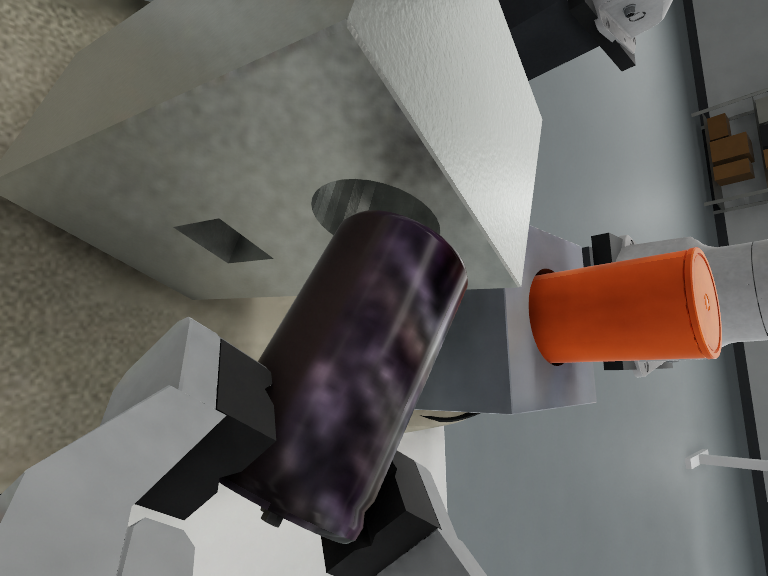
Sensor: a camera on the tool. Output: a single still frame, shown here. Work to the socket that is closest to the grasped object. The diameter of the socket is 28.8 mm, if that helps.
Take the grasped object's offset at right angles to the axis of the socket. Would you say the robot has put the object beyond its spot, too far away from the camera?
No

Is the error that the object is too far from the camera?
No

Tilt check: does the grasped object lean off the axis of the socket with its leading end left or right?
Right

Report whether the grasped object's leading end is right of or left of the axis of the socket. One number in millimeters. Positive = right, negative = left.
7.7

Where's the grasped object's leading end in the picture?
(405, 253)

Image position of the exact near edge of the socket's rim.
(382, 182)

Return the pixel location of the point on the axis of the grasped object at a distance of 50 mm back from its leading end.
(275, 505)

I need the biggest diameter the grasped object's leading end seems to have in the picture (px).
137 px

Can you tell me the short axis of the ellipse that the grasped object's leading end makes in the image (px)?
65 px

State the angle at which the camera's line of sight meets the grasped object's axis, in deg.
62°

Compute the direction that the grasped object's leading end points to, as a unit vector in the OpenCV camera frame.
[0.42, -0.82, 0.39]

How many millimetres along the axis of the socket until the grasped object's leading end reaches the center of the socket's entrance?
9.5 mm

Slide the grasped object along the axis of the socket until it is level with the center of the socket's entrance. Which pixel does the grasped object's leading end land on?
(414, 213)
